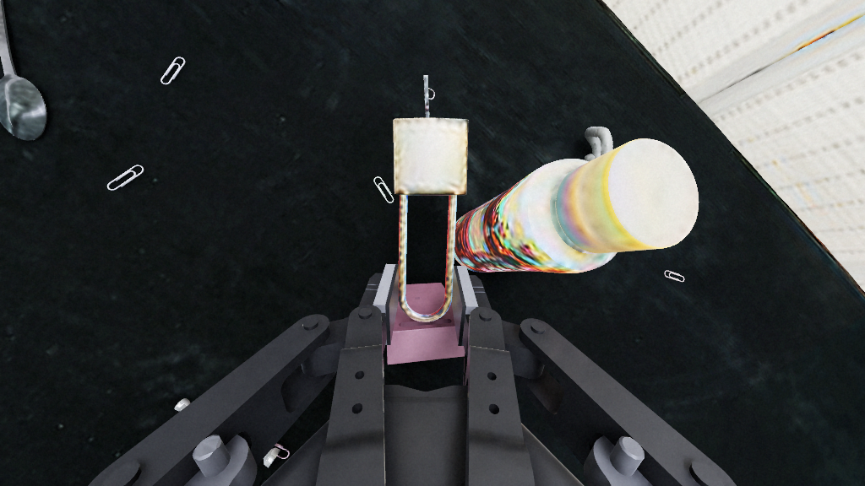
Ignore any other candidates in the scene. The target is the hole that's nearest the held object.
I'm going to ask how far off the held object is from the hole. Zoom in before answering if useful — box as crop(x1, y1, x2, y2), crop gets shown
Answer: crop(240, 90, 550, 400)
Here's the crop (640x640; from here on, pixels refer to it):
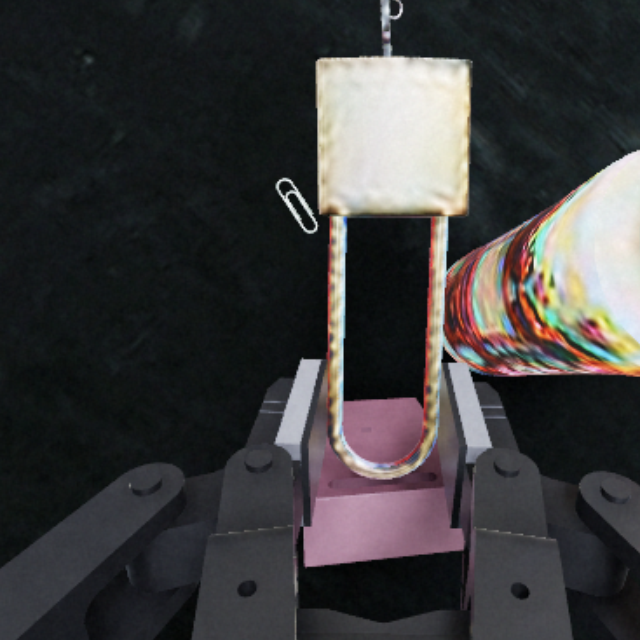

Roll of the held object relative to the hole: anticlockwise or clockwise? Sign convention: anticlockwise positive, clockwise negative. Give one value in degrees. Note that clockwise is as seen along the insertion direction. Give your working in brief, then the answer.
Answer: Across its leading end, its midline runs from [359, 478] to [405, 478]
Matched to the hole, that would run from [359, 480] to [405, 476]
So it's rolled about 10° clockwise
Final answer: -10

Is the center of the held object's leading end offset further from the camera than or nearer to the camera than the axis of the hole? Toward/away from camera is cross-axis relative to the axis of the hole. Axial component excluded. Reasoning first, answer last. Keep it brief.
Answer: Leading end at [382, 478], hole at [383, 480]
Gap along the axis ≈ 3.5 mm
Pushed straight in, it lands at [382, 490]
Its miss has a component of 9.8 px nearer to the camera
Scale that way ≈ 1.79 px/mm
Offset = 9.8 / 1.79 = 5.5 mm
Final answer: nearer

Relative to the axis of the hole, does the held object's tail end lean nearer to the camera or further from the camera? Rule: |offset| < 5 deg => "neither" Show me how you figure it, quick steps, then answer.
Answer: If it were straight, the held object would be seen about 62° from end-on
It's seen about 65° from end-on
Its tail end leans 65 - 62 = 3° further from the camera, so its leading end points nearer to the camera
Final answer: neither
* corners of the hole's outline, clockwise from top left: [327, 480], [434, 471], [439, 480], [328, 489]
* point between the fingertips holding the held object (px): [383, 404]
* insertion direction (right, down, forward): [-0.01, 0.98, 0.18]
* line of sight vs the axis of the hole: 62 deg
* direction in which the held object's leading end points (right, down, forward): [0.00, 0.99, 0.14]
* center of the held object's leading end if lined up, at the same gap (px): [383, 469]
